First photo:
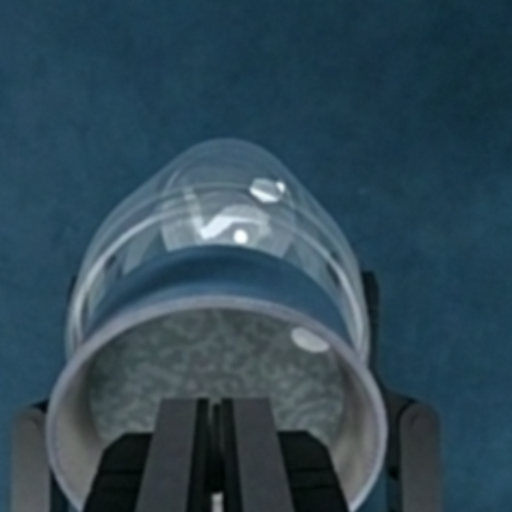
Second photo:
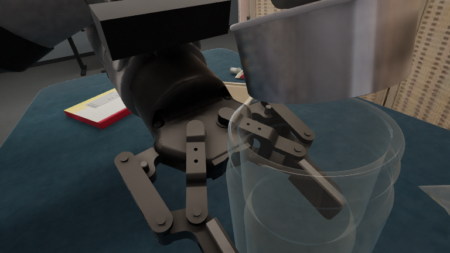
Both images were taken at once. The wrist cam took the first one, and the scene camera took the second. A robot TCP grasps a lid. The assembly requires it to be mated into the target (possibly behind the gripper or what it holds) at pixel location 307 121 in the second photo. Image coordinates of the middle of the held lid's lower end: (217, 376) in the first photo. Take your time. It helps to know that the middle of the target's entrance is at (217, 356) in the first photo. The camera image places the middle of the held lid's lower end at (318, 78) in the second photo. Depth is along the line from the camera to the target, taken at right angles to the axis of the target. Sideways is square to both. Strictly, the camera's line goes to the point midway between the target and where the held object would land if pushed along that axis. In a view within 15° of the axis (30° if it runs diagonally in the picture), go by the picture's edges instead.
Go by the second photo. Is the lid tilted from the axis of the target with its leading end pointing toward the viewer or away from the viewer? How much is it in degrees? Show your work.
If it were straight, the lid would be seen about 70° from end-on
It's seen about 75° from end-on
Its back end leans 75 - 70 = 5° away from the viewer, so its leading end points toward the viewer
Answer: Toward, 5°
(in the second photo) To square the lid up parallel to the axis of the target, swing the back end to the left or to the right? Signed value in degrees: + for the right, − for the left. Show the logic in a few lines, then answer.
Leading end at (318, 78)
20 mm back along its center line: (313, 12)
If it were straight, that would be at (326, 10)
The difference has a component of 12.5 px to the left
At about 3.71 px/mm, that's 12.5 / 3.71 = 3.4 mm
Its back end leans asin(3.4 / 20) = 10° that way, so its leading end points to the right
Answer: 10
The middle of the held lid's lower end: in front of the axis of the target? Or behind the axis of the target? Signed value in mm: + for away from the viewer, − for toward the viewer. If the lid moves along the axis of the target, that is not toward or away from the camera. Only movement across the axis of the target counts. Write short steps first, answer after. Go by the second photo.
The second photo: leading end at (318, 78), target at (307, 121)
The first photo: leading end at (217, 376), target at (217, 356)
Let g be the gap along the axis, d the offset away from the second photo's camera, and s the offset to the right in the second photo
s ≈ 2.1 mm
In the second photo it looks 14.7 mm out along the axis: 0.86 g + 0.51 d - 0.01 s = 14.7
In the first photo it looks 0.2 mm across the axis (right is positive): -0.77 d - 0.64 s = 0.2
Solving: g = 18.3 mm, d = -2.0 mm
Answer: -2.0
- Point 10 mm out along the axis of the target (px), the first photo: (216, 374)
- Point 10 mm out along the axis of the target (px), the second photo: (309, 98)
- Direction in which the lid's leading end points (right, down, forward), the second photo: [0.23, 0.90, 0.38]
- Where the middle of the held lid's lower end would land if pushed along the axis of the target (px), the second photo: (312, 124)
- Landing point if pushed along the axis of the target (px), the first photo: (219, 343)
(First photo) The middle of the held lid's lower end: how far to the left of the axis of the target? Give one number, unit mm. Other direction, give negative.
-0.2
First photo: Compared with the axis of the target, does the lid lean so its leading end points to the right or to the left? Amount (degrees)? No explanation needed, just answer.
Left, 2°
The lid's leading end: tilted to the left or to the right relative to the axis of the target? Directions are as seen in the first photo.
Left
